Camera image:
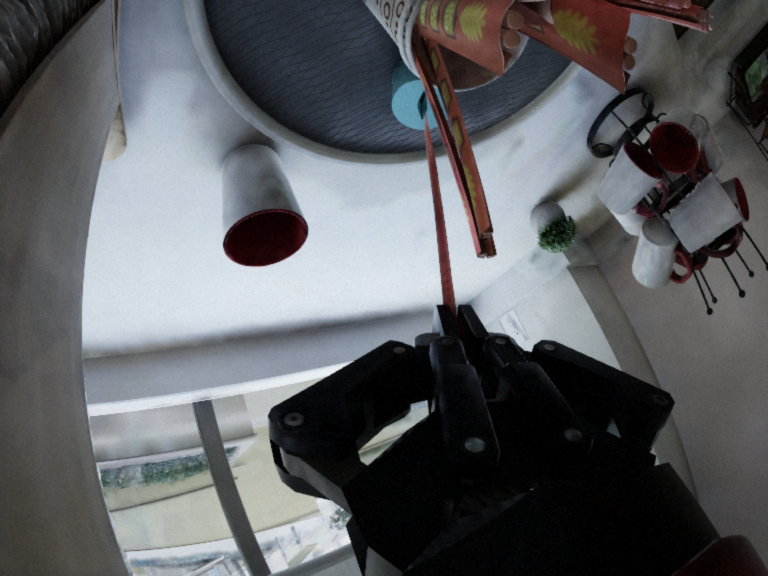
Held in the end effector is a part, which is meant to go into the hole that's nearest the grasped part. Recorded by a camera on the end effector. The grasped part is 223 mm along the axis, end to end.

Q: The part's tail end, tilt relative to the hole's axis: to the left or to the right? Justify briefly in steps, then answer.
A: Leading end at (424, 124)
50 mm back along its center line: (429, 154)
If it were straight, that would be at (427, 157)
The difference has a component of 2.9 px to the right
At about 1.27 px/mm, that's 2.9 / 1.27 = 2.3 mm
Its tail end leans asin(2.3 / 50) = 3° that way, so its leading end points to the left
Answer: right

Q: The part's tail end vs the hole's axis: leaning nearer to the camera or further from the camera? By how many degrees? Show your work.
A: Leading end at (424, 124)
50 mm back along its center line: (429, 154)
If it were straight, that would be at (427, 157)
The difference has a component of 2.9 px nearer to the camera
At about 0.98 px/mm, that's 2.9 / 0.98 = 3.0 mm
Its tail end leans asin(3.0 / 50) = 3° that way, so its leading end points further from the camera
Answer: nearer, 3°

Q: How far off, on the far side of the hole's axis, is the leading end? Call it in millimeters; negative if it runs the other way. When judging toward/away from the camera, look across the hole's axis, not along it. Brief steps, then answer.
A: Leading end at (424, 124), hole at (422, 105)
Gap along the axis ≈ 7.2 mm
Pushed straight in, it lands at (424, 119)
Its miss has a component of 14.3 px further from the camera
Scale that way ≈ 0.92 px/mm
Offset = 14.3 / 0.92 = 15.5 mm
Answer: 15.5

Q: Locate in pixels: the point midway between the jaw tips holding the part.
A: (451, 323)

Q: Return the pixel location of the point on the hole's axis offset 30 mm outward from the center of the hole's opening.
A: (423, 123)

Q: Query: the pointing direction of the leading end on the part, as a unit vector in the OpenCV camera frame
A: [0.01, -0.84, 0.55]
